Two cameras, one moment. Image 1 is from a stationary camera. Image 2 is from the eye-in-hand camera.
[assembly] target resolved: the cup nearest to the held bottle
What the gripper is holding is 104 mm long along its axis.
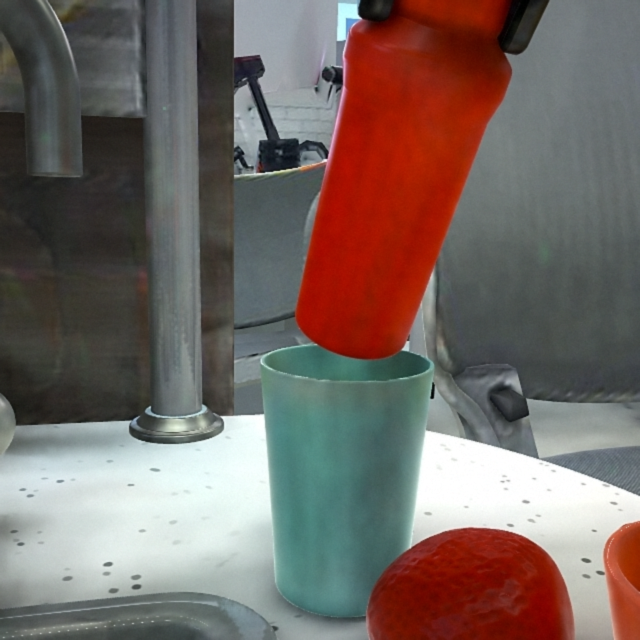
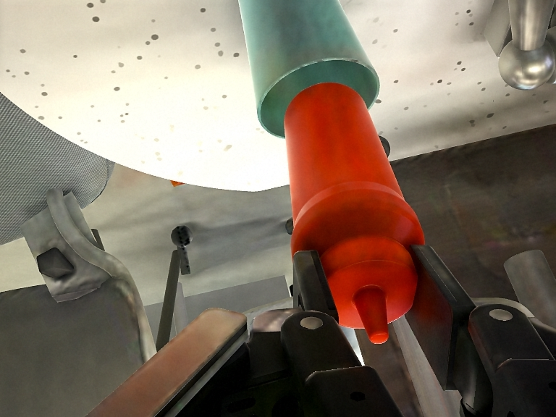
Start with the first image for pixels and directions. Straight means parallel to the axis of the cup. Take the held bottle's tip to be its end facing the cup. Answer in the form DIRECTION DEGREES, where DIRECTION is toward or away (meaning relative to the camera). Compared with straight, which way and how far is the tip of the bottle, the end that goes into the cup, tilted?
away 20

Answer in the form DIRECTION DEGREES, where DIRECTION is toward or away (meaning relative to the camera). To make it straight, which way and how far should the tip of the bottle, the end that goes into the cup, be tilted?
toward 20

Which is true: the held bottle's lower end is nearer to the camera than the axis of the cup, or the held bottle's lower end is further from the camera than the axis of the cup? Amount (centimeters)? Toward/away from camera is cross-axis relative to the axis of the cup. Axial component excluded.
nearer, 0.21 cm

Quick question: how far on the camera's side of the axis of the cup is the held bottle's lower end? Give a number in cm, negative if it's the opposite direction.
0.21

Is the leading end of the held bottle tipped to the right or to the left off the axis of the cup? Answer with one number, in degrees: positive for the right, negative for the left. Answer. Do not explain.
-13

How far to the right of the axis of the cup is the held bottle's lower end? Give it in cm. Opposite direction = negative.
0.06

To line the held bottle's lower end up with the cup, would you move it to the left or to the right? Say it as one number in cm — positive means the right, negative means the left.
-0.06

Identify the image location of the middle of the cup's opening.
(346, 360)

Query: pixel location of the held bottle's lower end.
(349, 329)

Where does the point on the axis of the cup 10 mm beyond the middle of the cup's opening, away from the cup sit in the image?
(347, 325)

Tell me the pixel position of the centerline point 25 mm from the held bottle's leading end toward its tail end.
(373, 247)

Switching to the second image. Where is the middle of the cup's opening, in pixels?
(319, 102)

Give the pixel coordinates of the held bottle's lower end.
(325, 118)

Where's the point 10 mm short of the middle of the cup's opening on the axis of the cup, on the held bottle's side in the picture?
(325, 123)

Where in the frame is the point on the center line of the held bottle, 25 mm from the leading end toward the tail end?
(334, 156)

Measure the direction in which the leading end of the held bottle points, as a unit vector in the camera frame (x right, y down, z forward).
[-0.07, -0.63, 0.78]

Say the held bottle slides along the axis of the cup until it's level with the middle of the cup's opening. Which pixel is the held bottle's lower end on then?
(319, 99)

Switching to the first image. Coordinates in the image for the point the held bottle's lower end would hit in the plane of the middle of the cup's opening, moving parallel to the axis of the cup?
(348, 362)
